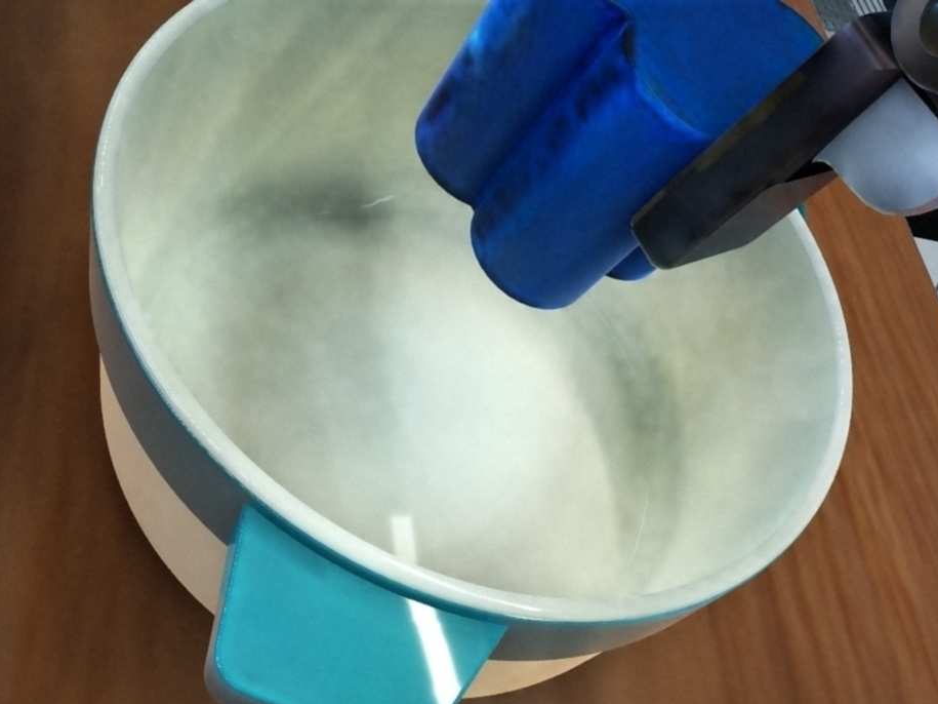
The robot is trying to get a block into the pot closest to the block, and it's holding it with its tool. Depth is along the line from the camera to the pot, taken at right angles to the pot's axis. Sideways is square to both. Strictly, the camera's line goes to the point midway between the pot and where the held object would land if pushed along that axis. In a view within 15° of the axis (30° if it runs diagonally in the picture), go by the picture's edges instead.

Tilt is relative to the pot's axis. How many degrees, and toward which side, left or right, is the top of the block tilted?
8 degrees, right
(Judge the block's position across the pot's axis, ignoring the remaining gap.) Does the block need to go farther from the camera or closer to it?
Closer to the camera, by 3.0 mm.
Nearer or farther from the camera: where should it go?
nearer
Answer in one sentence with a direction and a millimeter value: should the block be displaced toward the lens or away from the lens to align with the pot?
It should be displaced 3.0 mm toward the lens.
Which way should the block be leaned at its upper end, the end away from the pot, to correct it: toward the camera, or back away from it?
Back away from it
